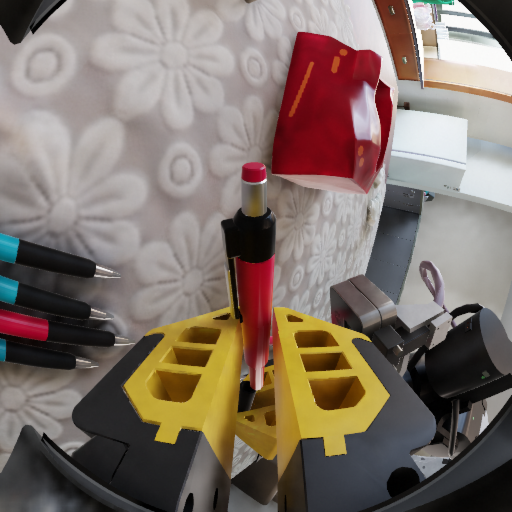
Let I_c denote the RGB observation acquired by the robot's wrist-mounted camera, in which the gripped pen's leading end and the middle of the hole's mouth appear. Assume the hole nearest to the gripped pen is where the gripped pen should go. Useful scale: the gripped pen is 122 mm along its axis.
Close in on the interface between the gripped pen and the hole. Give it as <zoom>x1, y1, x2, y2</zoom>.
<zoom>210, 320, 310, 420</zoom>
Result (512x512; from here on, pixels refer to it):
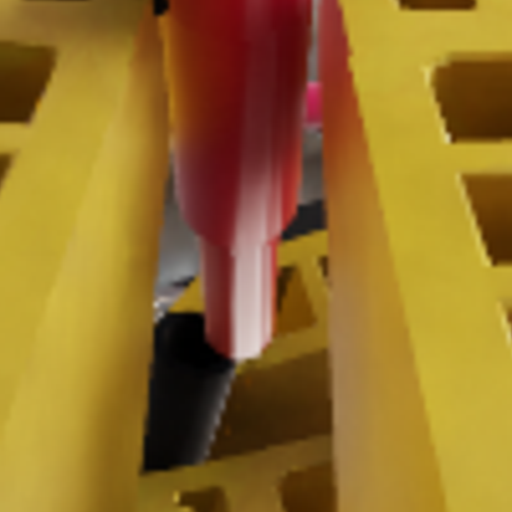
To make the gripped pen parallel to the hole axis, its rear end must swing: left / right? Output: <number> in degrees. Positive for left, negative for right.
-6
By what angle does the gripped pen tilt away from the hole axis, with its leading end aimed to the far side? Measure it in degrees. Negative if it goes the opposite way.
21
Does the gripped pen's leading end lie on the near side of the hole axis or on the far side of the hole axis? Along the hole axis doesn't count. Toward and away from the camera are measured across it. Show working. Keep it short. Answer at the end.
Leading end at (239, 328), hole at (196, 341)
Gap along the axis ≈ 6.7 mm
Pushed straight in, it lands at (228, 363)
Its miss has a component of 12.2 px to the near side
Scale that way ≈ 6.5 px/mm
Offset = 12.2 / 6.5 = 1.9 mm
=> near side
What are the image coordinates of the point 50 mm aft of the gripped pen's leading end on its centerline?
(236, 114)
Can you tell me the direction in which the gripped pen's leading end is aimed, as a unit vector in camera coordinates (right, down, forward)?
[0.01, 0.75, 0.66]
